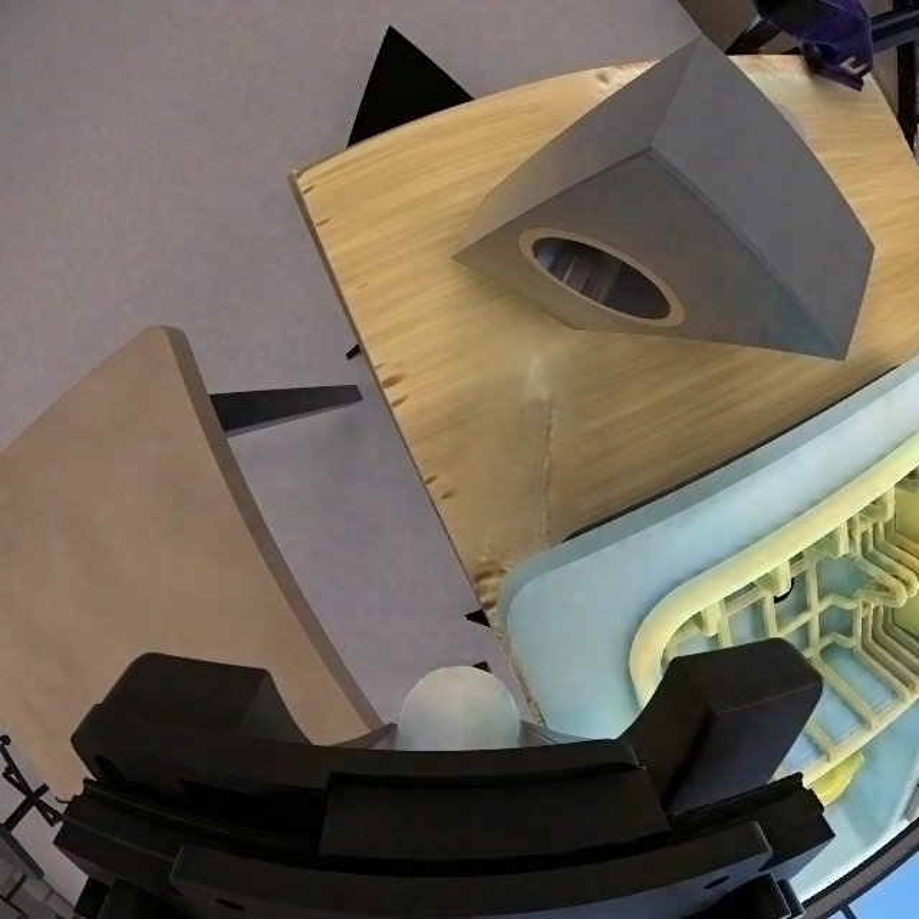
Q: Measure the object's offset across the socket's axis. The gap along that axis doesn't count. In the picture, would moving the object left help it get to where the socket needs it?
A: Yes
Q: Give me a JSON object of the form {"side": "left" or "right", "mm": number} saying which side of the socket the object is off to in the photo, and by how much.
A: {"side": "right", "mm": 20}
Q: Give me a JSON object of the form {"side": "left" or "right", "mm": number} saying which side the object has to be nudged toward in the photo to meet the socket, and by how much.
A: {"side": "left", "mm": 20}
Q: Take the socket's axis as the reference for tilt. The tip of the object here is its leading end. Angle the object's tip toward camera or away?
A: away
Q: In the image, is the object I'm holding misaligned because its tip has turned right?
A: No
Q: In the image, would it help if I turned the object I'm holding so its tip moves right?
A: Yes
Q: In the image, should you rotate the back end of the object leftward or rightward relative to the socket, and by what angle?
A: Leftward, 21°
